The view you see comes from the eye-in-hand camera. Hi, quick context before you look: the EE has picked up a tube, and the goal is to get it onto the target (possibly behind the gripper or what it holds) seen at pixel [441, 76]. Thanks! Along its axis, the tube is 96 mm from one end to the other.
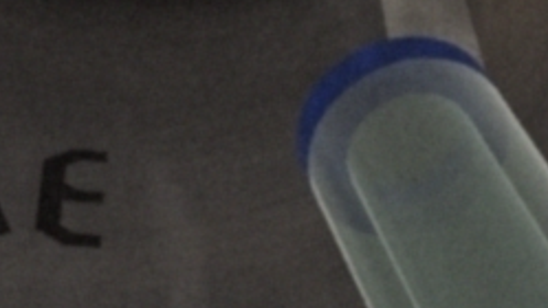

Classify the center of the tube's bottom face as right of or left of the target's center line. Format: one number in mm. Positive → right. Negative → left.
-7

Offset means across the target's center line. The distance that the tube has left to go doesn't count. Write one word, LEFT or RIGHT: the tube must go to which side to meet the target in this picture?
RIGHT

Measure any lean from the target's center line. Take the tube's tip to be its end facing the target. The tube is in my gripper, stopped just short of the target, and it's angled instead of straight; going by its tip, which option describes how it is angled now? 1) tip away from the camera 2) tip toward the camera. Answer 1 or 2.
2

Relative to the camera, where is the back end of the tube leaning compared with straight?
Away from the camera

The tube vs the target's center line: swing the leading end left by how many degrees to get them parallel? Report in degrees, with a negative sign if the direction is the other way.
-11
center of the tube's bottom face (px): [397, 126]
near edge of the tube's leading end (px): [379, 40]
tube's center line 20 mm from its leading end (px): [443, 207]
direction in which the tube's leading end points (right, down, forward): [-0.37, -0.53, 0.76]
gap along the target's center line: 9 mm
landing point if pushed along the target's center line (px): [391, 92]
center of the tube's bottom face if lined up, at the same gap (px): [448, 109]
